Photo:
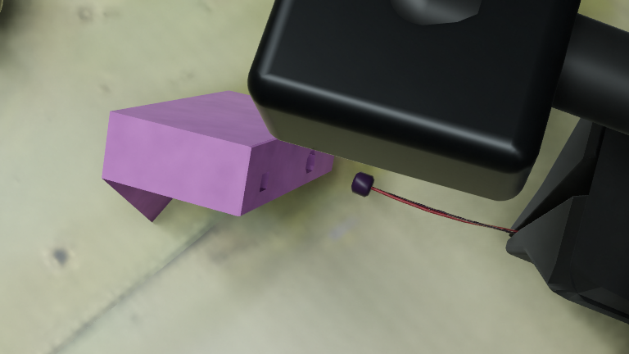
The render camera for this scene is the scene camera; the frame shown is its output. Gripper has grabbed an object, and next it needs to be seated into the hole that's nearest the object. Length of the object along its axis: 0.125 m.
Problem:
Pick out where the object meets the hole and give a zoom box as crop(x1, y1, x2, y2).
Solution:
crop(250, 60, 460, 270)
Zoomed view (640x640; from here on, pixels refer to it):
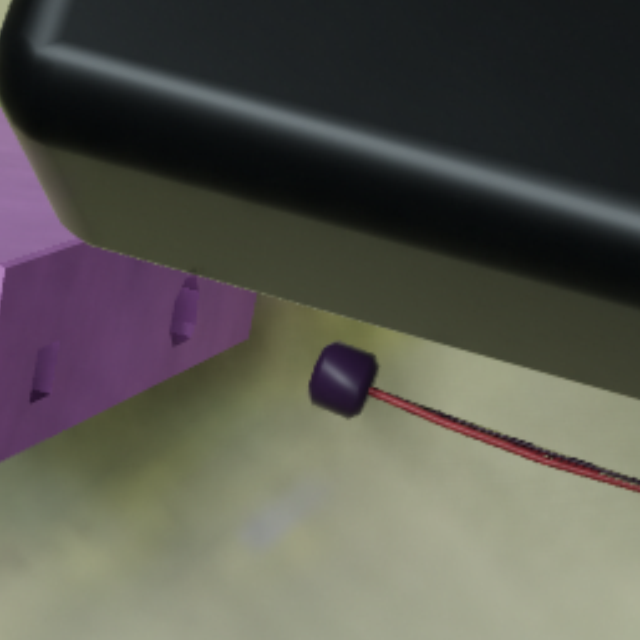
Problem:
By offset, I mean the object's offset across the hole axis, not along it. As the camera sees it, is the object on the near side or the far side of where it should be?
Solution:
the near side
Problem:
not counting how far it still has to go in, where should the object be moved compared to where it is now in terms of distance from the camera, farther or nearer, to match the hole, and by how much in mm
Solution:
farther, 1.4 mm
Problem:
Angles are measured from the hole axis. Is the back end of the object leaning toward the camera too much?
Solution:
No
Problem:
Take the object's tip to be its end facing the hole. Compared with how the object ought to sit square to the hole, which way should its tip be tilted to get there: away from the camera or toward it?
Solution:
Away from the camera
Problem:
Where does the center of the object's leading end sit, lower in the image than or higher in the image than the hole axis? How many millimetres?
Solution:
2.5 mm lower
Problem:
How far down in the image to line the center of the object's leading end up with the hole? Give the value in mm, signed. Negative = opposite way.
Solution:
-2.5
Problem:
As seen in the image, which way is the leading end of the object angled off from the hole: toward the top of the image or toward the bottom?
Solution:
top
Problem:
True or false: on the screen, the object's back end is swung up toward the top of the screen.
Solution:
False
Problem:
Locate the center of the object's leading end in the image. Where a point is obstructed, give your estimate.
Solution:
(315, 370)
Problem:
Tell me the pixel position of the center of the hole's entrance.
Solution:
(186, 310)
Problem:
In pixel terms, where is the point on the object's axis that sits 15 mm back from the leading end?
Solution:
(470, 427)
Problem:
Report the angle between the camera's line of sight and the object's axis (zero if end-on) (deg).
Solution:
84.9
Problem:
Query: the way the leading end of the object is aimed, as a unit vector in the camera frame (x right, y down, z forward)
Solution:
[-0.93, -0.34, 0.13]
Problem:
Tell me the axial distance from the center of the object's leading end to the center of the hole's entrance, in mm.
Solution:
13.9
